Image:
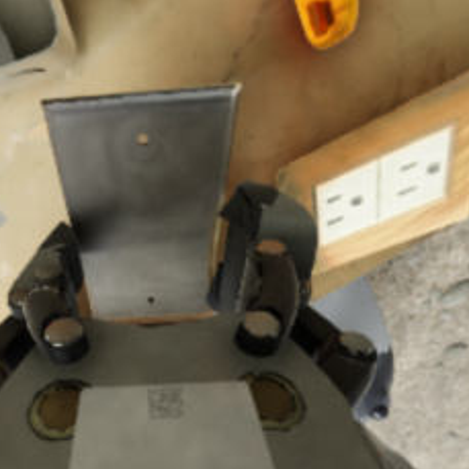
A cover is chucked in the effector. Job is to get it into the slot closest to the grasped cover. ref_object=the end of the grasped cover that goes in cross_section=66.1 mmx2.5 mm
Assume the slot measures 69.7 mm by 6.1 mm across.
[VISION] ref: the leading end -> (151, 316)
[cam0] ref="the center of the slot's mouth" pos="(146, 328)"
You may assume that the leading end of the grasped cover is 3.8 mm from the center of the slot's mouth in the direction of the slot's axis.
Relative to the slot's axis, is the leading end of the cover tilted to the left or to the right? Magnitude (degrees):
0°
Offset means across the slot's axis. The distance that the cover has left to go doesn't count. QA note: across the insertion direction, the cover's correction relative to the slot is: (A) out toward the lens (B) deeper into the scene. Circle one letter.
A
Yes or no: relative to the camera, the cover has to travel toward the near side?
Yes
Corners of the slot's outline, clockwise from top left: (86, 328), (205, 319), (207, 327), (86, 336)
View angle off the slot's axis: 40°
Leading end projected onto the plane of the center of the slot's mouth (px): (151, 320)
